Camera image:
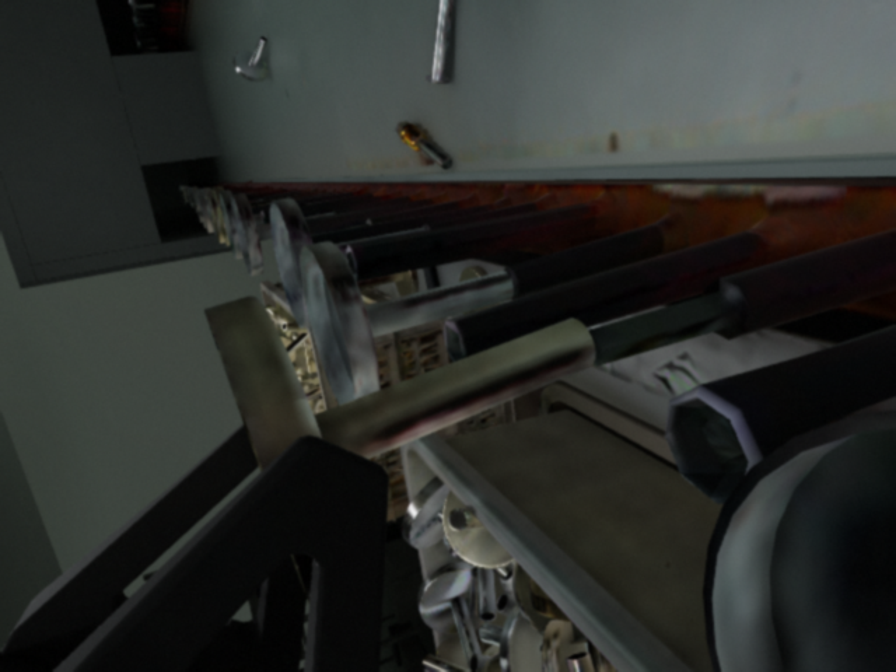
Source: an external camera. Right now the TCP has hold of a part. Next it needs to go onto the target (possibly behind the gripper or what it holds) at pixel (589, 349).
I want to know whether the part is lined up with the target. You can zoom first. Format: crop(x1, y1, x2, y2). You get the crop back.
crop(470, 270, 620, 420)
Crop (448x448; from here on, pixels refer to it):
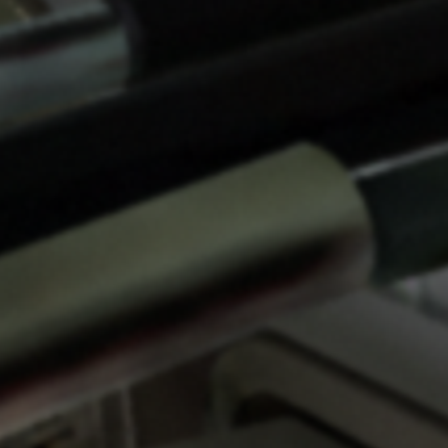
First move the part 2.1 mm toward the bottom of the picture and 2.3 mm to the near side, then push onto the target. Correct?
Not yet. Tilt the part's tail end 5° toward the top of the picture, pivoting on its leading end. Then make that move, and guide it straight on.
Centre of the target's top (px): (356, 236)
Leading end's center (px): (324, 218)
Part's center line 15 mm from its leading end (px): (165, 281)
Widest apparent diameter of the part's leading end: 157 px
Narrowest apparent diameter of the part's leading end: 82 px
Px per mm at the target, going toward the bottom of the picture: 12.8
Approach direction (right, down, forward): [0.90, -0.24, 0.36]
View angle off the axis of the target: 57°
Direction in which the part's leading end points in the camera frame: [0.88, -0.32, 0.35]
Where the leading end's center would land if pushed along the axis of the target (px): (333, 215)
